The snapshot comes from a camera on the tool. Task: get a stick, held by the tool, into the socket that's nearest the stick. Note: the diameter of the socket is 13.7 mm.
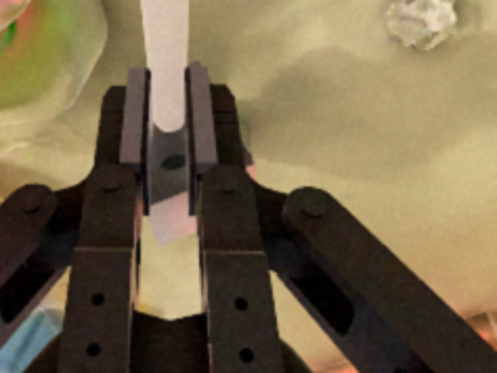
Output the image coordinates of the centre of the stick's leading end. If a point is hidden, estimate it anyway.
(170, 127)

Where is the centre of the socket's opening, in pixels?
(172, 149)

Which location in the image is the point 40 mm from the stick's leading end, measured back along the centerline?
(166, 18)

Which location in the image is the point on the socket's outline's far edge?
(167, 130)

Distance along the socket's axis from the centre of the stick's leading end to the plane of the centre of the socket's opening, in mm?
7 mm

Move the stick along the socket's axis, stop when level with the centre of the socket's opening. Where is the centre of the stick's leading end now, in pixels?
(172, 136)

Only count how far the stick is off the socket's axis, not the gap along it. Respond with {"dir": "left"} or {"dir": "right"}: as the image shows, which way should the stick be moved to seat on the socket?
{"dir": "left"}

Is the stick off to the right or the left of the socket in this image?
The right

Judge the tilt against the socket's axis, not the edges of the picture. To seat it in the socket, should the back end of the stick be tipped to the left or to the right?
left

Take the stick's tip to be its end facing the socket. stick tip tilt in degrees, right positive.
-9

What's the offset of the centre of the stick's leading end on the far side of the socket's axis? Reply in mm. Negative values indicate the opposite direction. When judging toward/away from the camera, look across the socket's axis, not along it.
4

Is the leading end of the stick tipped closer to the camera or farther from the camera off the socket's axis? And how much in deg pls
closer, 20 degrees

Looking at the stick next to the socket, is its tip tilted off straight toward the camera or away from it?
Its tip is tilted off toward the camera.
